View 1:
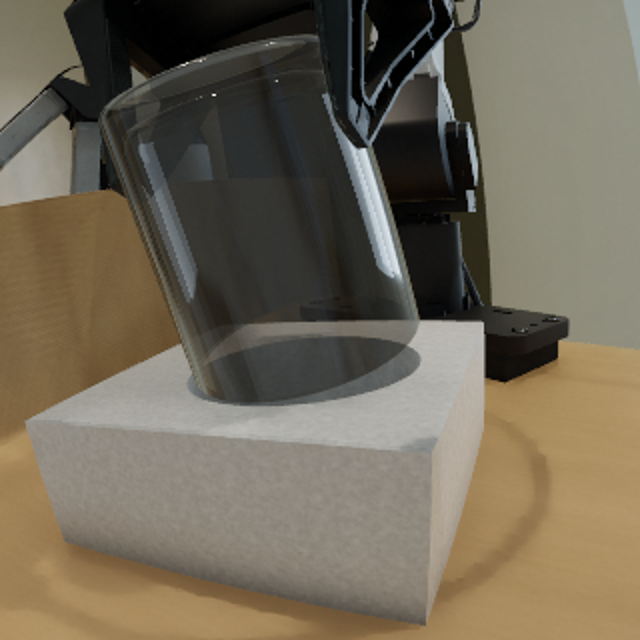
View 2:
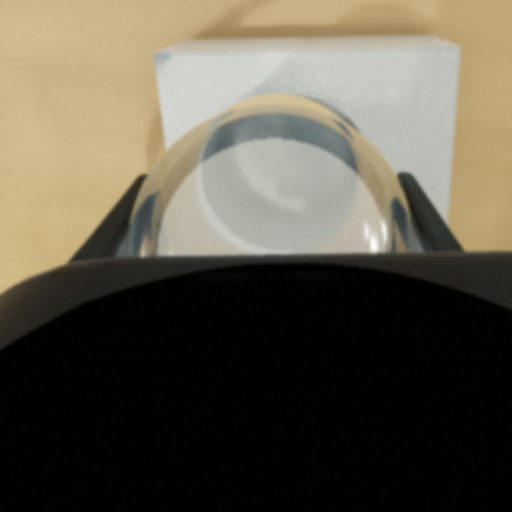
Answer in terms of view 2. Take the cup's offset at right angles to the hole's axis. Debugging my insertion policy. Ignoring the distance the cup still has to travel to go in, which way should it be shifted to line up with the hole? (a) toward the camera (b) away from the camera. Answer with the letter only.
b
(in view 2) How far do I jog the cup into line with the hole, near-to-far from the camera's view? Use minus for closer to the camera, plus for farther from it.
+2.9 mm
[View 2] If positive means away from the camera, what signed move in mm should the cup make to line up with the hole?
+2.9 mm
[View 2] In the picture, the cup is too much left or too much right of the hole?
Too much left
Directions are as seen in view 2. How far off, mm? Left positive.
3.8 mm
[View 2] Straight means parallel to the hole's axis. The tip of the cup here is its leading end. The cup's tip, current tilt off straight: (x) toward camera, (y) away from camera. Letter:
y
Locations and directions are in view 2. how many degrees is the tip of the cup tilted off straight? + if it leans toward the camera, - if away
-13.8°
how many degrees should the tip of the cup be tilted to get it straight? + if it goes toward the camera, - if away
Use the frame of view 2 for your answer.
+13.8°
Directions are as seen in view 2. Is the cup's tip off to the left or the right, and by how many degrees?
The left, 1.7°
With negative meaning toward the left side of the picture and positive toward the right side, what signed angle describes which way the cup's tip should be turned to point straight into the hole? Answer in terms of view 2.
+1.7°
